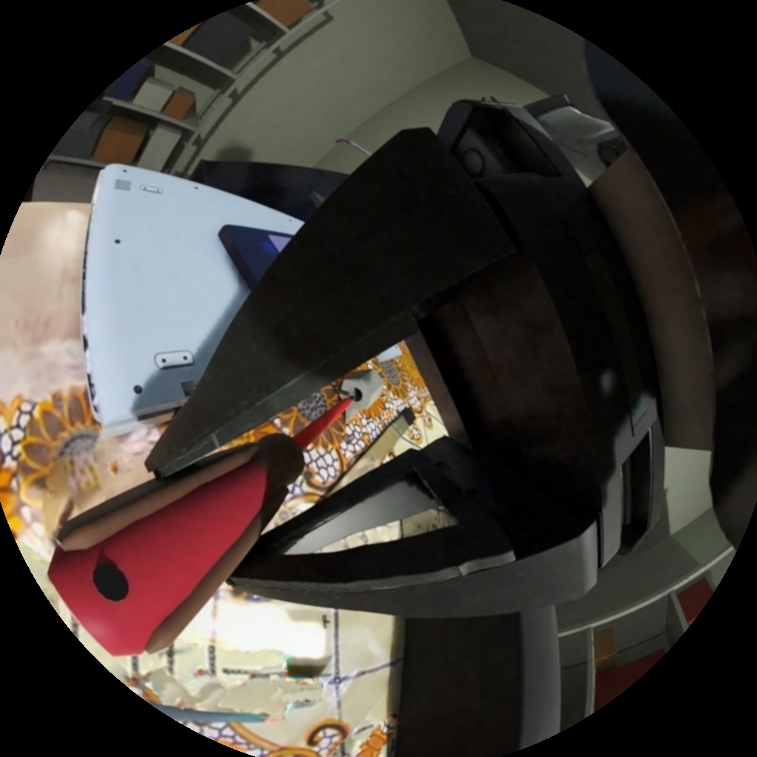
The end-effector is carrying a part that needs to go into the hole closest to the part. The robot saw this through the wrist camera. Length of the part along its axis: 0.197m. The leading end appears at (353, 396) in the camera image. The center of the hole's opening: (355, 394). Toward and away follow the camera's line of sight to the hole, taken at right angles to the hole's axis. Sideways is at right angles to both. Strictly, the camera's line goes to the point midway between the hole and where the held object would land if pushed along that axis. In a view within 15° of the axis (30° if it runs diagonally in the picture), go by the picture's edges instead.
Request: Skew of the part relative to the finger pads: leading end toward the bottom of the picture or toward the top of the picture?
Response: Down
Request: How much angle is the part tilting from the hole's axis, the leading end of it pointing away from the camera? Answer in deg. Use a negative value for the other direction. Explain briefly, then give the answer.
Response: If it were straight, the part would be seen about 33° from end-on
It's seen about 19° from end-on
Its rear end leans 33 - 19 = 14° nearer to the camera, so its leading end points further from the camera
Answer: +14
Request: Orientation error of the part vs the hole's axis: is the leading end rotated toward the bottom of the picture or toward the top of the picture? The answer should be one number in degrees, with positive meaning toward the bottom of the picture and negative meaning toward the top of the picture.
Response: +1
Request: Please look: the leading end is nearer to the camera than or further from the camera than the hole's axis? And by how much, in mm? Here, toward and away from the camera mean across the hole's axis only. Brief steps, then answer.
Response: Leading end at (353, 396), hole at (355, 394)
Gap along the axis ≈ 1.5 mm
Pushed straight in, it lands at (354, 395)
Its miss has a component of 1.9 px further from the camera
Scale that way ≈ 1.12 px/mm
Offset = 1.9 / 1.12 = 1.7 mm
Answer: 1.7 mm further
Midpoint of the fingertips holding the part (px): (198, 521)
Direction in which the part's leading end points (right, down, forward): [0.17, -0.13, 0.98]
